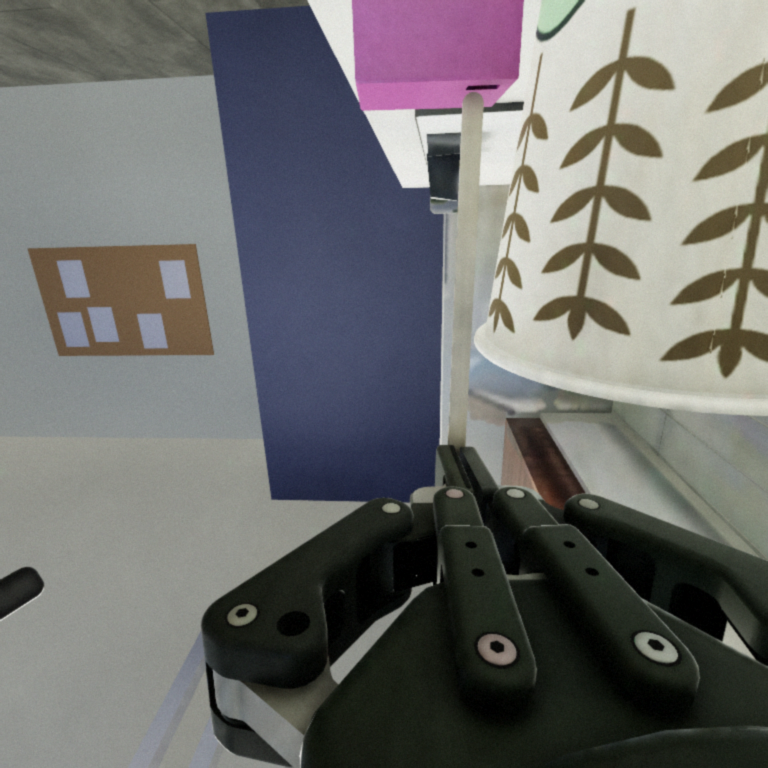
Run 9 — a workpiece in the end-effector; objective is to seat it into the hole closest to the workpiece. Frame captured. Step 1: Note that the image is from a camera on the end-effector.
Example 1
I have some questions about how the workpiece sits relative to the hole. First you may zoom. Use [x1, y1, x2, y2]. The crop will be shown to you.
[380, 40, 530, 190]
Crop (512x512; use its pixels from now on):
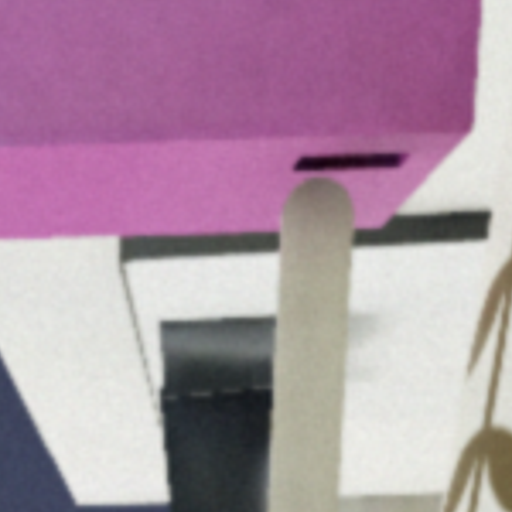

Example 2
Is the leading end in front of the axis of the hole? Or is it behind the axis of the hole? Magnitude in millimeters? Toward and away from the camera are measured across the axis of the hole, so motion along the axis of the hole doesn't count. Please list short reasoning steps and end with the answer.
Leading end at (319, 178), hole at (351, 162)
Gap along the axis ≈ 1.3 mm
Pushed straight in, it lands at (319, 161)
Its miss has a component of 2.8 px toward the viewer
Scale that way ≈ 3.0 px/mm
Offset = 2.8 / 3.0 = 0.9 mm
=> in front, 0.9 mm

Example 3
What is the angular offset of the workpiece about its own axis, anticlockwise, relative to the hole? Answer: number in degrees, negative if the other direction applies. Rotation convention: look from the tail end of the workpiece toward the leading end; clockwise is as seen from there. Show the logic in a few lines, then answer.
Across its leading end, its midline runs from (289, 178) to (349, 179)
Matched to the hole, that would run from (288, 178) to (349, 179)
So it's rolled about 2° clockwise
=> -2
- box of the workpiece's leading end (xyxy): [287, 175, 351, 182]
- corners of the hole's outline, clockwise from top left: (300, 156), (413, 152), (399, 167), (291, 171)
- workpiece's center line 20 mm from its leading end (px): (307, 417)
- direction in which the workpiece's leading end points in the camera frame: [0.01, -0.97, -0.25]
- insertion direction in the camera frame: [-0.03, -0.94, -0.34]
